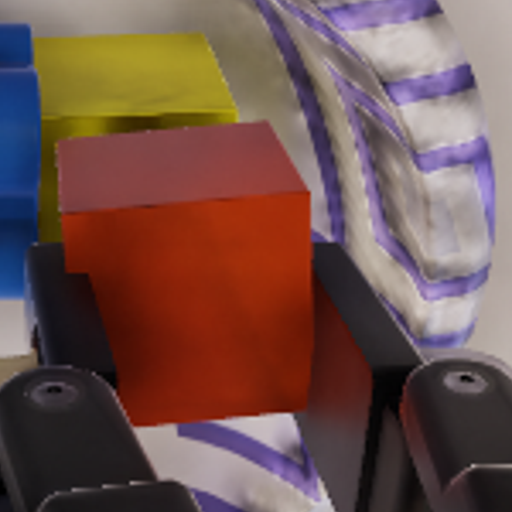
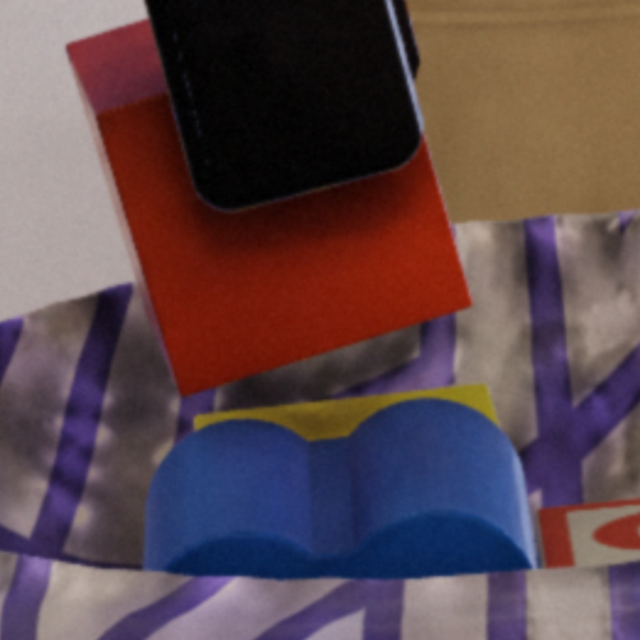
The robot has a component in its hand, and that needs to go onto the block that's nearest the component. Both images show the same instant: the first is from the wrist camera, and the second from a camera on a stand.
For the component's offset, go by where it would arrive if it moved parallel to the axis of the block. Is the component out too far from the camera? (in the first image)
No

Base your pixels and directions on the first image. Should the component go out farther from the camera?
Yes

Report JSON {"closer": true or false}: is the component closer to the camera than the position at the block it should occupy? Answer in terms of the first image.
{"closer": true}

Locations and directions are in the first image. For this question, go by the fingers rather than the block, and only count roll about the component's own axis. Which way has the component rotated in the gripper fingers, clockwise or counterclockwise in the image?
Counterclockwise

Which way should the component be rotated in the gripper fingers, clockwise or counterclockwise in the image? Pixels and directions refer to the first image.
Clockwise

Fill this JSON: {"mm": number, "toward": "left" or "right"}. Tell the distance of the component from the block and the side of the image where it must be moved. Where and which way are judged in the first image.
{"mm": 3.7, "toward": "left"}

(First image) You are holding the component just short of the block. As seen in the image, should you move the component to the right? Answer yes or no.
No

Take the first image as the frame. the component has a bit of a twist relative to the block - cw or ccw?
ccw

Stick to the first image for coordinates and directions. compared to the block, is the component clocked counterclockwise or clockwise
counterclockwise

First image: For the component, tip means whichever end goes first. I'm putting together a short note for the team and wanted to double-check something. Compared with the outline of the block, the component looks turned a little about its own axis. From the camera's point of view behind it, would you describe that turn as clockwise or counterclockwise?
Counterclockwise

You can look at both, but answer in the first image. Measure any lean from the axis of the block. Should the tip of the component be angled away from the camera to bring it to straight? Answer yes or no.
no

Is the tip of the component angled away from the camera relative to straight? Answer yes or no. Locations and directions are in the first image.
yes

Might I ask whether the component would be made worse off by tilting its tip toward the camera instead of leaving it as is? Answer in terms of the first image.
No
